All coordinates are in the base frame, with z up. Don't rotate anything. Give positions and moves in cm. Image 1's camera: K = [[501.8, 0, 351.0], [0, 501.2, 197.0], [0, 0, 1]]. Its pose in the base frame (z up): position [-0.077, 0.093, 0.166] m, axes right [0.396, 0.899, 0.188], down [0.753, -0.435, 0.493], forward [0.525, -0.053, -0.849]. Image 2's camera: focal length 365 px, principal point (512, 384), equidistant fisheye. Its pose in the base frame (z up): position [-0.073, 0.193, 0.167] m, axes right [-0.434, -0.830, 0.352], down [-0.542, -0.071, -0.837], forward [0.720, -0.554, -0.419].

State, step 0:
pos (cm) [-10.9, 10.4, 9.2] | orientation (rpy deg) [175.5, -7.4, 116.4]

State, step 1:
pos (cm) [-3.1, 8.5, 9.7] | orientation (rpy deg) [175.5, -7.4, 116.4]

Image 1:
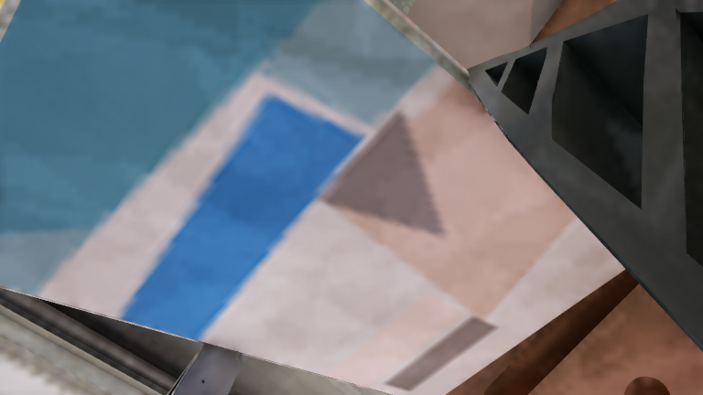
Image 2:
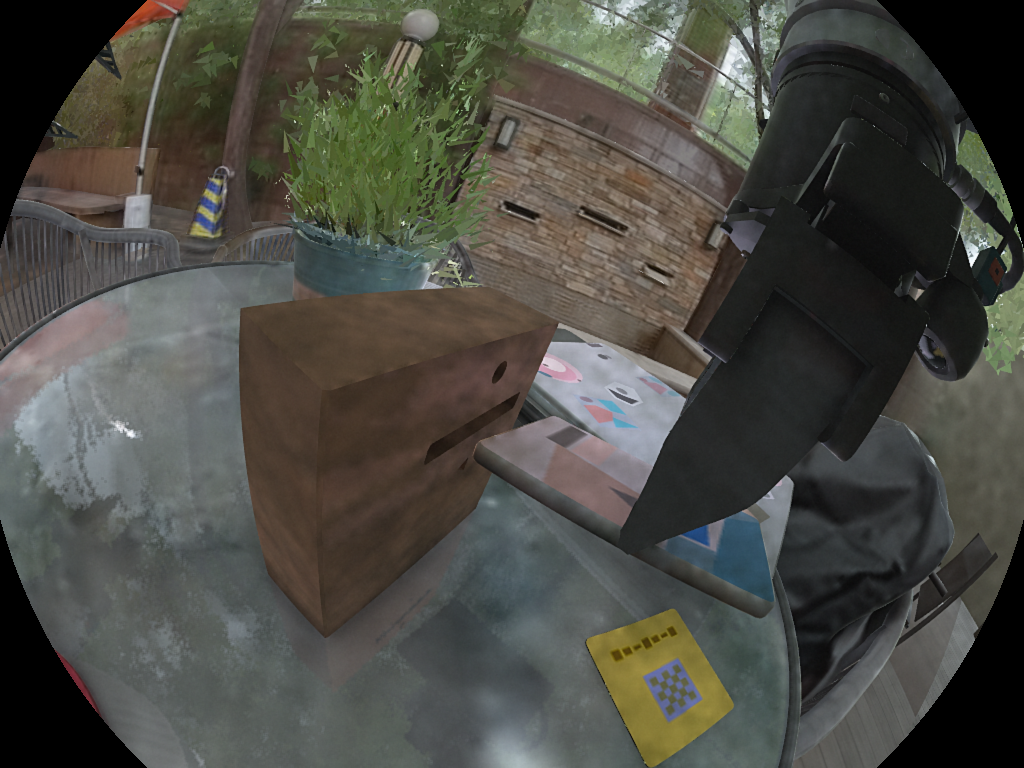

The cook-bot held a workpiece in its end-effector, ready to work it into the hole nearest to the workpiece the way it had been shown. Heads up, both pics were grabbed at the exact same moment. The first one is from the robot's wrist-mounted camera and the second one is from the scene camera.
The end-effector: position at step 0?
[-10.9, 10.4, 9.2]

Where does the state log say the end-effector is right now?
[-3.1, 8.5, 9.7]
